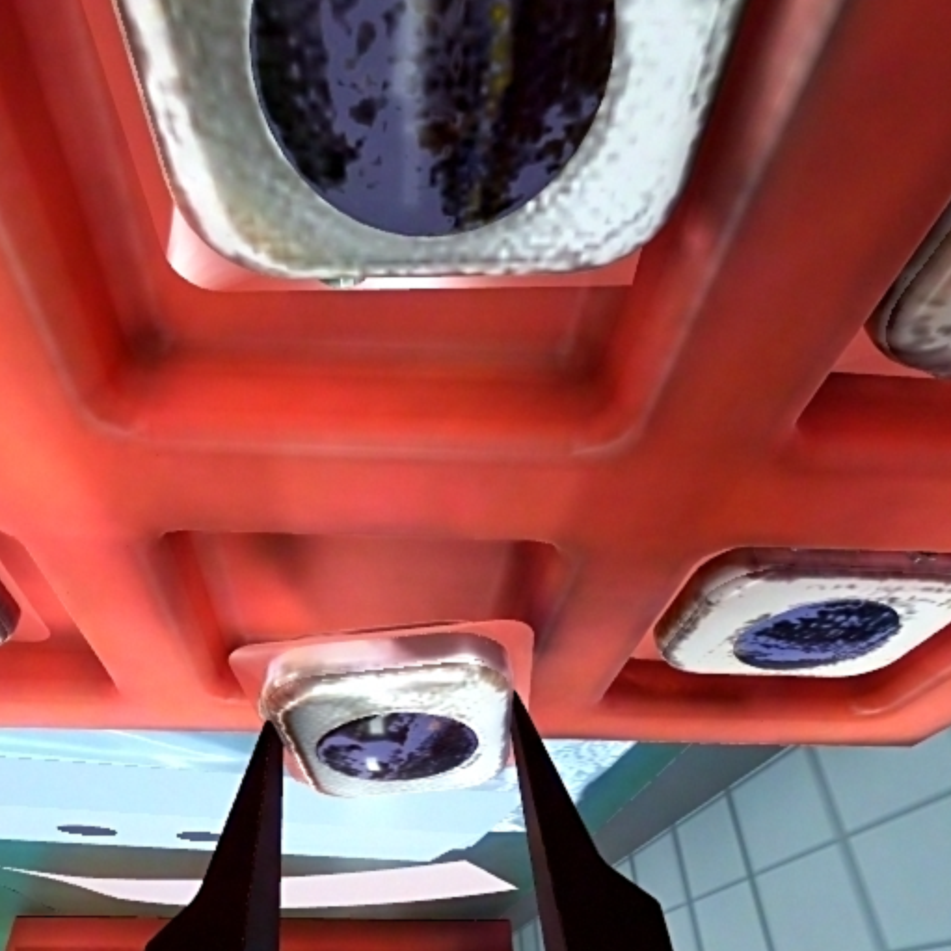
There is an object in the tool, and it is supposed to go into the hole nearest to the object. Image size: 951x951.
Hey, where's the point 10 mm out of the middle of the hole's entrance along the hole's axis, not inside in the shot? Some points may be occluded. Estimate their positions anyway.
(358, 697)
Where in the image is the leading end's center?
(394, 693)
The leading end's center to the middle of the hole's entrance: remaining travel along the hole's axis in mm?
5.6 mm
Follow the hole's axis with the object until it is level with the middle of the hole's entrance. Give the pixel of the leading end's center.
(394, 662)
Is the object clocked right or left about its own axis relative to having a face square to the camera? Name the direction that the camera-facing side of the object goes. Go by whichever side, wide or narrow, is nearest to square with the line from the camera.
Left
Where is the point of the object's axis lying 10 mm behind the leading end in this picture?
(397, 749)
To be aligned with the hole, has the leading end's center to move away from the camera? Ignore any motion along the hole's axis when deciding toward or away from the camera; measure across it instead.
No
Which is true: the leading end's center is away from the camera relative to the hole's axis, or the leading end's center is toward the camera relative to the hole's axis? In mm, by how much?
Away, 8.6 mm
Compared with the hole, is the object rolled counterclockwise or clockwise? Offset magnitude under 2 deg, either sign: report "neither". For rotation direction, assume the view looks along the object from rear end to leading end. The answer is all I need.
Counterclockwise
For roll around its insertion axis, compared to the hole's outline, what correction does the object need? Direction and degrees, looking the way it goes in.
Clockwise 9°
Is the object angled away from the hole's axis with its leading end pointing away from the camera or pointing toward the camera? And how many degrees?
Away, 5 deg
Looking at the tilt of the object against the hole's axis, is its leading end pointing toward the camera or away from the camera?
Away
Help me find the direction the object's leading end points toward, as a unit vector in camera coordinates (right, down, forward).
[-0.05, -0.73, 0.68]
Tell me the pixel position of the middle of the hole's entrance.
(361, 639)
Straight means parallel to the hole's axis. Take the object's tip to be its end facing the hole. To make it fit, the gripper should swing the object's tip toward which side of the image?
Right
